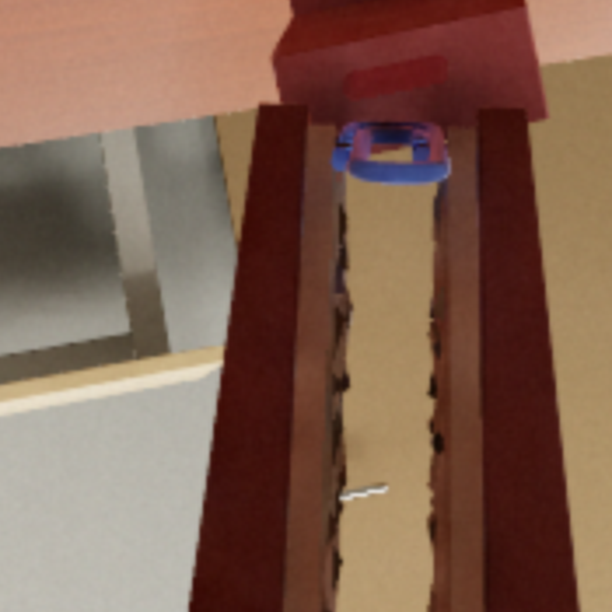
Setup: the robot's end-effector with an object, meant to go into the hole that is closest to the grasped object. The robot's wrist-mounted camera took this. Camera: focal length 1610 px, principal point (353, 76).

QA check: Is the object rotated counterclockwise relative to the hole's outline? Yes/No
No

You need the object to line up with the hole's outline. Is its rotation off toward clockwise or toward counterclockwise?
It's off toward clockwise.

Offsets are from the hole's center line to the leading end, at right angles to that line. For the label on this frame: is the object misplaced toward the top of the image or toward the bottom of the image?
Bottom

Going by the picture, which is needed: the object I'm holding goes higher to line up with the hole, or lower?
higher

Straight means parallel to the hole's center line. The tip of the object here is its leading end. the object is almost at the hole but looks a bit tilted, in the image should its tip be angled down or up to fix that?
its tip should be angled up.

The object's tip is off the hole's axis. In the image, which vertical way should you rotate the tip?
Up

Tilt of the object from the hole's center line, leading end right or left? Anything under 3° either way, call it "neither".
neither
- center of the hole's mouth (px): (395, 77)
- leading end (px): (392, 128)
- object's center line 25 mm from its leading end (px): (389, 167)
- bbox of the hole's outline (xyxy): [342, 54, 448, 100]
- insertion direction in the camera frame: [0.04, -0.17, 0.98]
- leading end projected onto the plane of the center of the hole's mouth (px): (393, 120)
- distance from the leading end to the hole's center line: 0.35 cm
